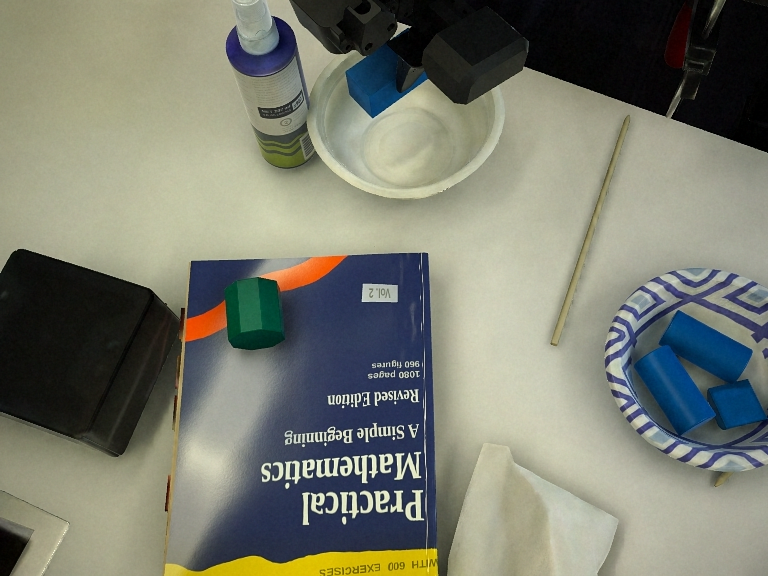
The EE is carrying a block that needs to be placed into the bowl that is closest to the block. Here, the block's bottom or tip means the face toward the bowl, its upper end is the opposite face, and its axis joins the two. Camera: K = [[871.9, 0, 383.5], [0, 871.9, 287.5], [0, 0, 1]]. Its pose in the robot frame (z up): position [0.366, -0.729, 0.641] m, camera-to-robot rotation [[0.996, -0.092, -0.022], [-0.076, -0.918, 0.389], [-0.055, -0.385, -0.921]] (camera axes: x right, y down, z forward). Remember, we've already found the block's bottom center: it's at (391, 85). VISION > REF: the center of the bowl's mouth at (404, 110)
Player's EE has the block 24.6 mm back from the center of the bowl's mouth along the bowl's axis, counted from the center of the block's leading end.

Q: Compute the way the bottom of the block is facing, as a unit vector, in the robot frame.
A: [0.02, 0.01, -1.00]
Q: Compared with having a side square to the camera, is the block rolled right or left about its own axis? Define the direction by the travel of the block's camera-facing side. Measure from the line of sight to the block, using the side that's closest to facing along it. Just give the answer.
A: Right
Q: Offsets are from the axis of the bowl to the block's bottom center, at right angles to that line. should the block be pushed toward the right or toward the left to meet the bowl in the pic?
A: toward the right
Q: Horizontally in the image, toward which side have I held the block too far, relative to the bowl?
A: The left.
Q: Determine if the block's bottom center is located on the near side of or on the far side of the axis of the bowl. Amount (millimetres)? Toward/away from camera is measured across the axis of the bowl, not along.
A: 7 mm to the far side
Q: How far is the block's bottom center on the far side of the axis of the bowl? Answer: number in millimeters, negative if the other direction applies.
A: 7
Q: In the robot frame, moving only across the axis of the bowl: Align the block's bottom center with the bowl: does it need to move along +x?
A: Yes
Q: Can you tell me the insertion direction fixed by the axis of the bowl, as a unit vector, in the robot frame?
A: [0.00, 0.00, -1.00]
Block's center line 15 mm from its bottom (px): (390, 73)
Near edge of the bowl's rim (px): (410, 188)
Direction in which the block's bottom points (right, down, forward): [0.07, 0.37, 0.92]
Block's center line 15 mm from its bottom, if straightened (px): (390, 73)
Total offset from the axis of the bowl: 12 mm
